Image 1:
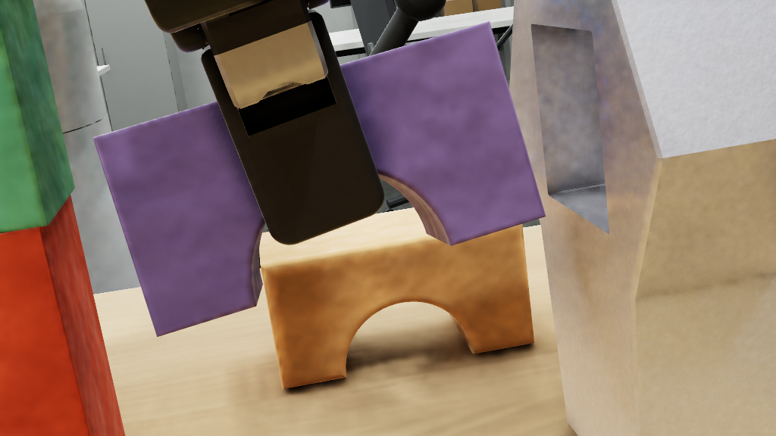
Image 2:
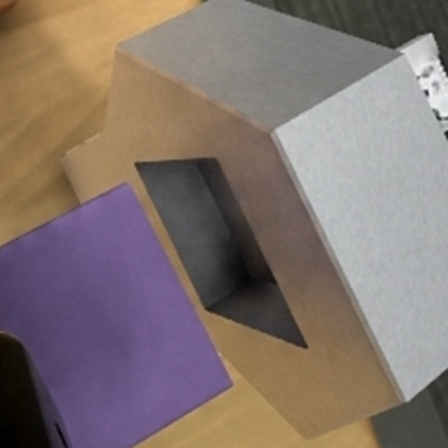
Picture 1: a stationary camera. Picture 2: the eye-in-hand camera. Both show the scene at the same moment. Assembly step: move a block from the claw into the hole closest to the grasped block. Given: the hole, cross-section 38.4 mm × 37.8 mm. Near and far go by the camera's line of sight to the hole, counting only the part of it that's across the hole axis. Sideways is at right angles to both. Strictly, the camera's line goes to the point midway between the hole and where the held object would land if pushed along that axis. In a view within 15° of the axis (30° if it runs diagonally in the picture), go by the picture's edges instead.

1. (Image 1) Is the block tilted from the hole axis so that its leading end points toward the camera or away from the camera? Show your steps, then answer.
If it were straight, the block would be seen about 76° from end-on
It's seen about 78° from end-on
Its rear end leans 78 - 76 = 2° away from the camera, so its leading end points toward the camera
Answer: toward

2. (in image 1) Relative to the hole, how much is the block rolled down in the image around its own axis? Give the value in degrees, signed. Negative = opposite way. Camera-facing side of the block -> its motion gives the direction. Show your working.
Across its leading end, its midline runs from (472, 33) to (524, 212)
Matched to the hole, that would run from (476, 33) to (520, 210)
So it's rolled about 11° up in the image
Answer: -11

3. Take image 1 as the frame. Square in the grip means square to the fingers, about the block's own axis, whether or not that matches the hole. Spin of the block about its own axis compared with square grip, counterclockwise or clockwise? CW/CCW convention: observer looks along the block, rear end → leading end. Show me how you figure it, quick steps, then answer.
Across its leading end, its midline runs from (472, 33) to (524, 212)
Square in the fingers, that would run from (477, 33) to (518, 209)
So it's rolled about 14° counterclockwise
Answer: counterclockwise
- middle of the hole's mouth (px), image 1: (567, 122)
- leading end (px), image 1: (498, 123)
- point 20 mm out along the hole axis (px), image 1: (472, 138)
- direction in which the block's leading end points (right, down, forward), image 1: [0.95, -0.29, 0.07]
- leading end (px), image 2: (155, 276)
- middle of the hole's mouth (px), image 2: (209, 243)
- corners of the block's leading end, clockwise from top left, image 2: (99, 198), (128, 180), (235, 386), (177, 353)
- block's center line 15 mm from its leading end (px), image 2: (87, 314)
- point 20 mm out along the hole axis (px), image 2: (128, 295)
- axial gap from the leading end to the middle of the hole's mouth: 14.0 mm
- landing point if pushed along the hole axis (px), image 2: (212, 240)
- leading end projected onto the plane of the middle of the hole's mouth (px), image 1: (565, 112)

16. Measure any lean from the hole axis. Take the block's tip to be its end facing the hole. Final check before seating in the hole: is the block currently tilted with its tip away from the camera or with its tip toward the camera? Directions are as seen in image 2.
It is tilted with its tip 7° toward the camera.

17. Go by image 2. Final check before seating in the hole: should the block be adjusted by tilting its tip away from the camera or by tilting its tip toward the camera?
It should be adjusted by tilting its tip 7° away from the camera.
